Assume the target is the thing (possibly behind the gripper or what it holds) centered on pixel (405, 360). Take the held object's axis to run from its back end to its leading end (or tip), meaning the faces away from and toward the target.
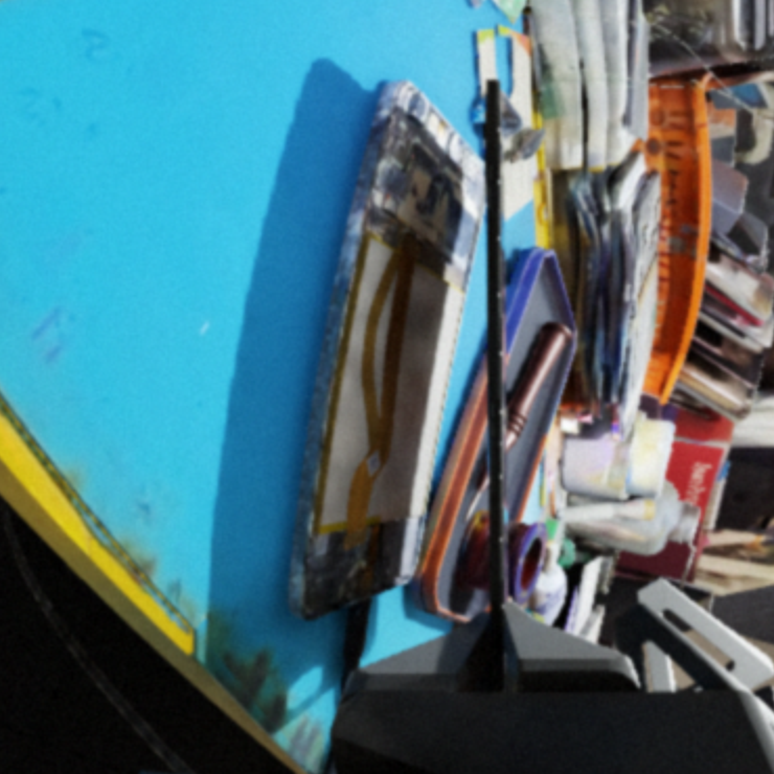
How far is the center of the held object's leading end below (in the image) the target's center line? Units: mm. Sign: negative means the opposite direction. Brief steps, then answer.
Leading end at (490, 393), target at (405, 360)
Gap along the axis ≈ 33.4 mm
Pushed straight on, it lands at (387, 378)
Its miss has a component of 19.9 px down in the image
Scale that way ≈ 3.18 px/mm
Offset = 19.9 / 3.18 = 6.3 mm
Answer: 6.3

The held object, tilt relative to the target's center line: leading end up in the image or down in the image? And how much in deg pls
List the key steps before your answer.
Leading end at (490, 393)
10 mm back along its center line: (525, 393)
If it were straight, that would be at (523, 399)
The difference has a component of 6.1 px up in the image
At about 3.49 px/mm, that's 6.1 / 3.49 = 1.7 mm
Its back end leans asin(1.7 / 10) = 10° that way, so its leading end points down in the image
Answer: Down, 10°

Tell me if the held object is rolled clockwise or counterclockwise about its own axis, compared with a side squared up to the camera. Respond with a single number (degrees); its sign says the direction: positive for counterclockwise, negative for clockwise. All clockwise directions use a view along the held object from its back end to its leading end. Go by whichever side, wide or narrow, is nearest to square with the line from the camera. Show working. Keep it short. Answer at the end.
Across its leading end, its midline runs from (488, 131) to (493, 663)
Square to the camera, that would run from (487, 127) to (493, 659)
So it's rolled about 2° clockwise
Answer: -2

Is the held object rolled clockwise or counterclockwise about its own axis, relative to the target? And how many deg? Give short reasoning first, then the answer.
Across its leading end, its midline runs from (488, 131) to (493, 663)
Matched to the target, that would run from (488, 136) to (493, 667)
So it's rolled about 3° counterclockwise
Answer: Counterclockwise, 3°

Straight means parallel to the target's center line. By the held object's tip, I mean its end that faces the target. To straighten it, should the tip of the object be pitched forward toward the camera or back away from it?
The tip should be pitched back away from the camera.

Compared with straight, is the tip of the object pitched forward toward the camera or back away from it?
The tip is pitched forward toward the camera.

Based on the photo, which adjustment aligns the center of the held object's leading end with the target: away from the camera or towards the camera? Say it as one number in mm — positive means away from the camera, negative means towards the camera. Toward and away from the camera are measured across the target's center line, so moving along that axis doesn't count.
9.5

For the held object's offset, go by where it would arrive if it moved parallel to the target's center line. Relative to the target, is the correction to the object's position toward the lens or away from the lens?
Away from the lens
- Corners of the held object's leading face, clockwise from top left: (482, 70), (492, 175), (496, 624), (489, 718)
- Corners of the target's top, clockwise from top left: (402, 68), (495, 172), (415, 588), (297, 638)
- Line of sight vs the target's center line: 62°
